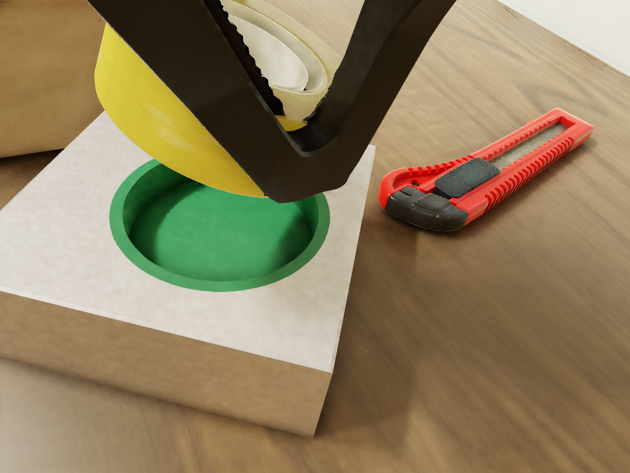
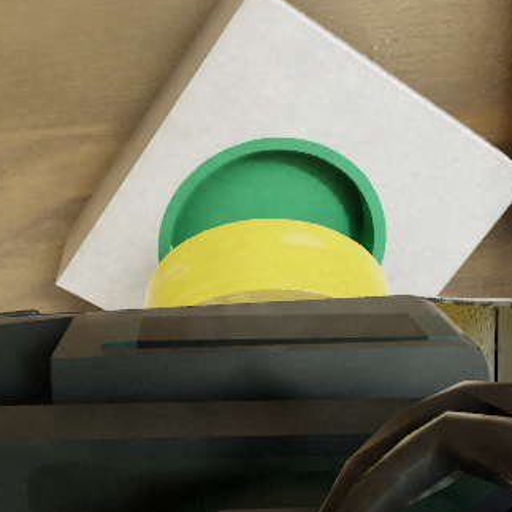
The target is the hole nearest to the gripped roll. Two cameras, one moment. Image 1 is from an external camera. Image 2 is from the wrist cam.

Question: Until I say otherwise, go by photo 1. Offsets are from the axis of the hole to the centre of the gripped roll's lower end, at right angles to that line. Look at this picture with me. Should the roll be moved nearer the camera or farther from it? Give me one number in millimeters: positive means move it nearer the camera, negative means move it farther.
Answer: -7.1 mm

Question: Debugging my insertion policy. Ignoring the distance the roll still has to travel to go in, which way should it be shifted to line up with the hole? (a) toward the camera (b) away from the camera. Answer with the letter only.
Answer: b

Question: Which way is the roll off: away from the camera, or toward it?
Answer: toward

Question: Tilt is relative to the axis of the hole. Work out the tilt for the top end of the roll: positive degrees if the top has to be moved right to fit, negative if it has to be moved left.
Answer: -21°

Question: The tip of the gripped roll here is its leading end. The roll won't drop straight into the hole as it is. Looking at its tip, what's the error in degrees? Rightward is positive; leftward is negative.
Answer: -21°
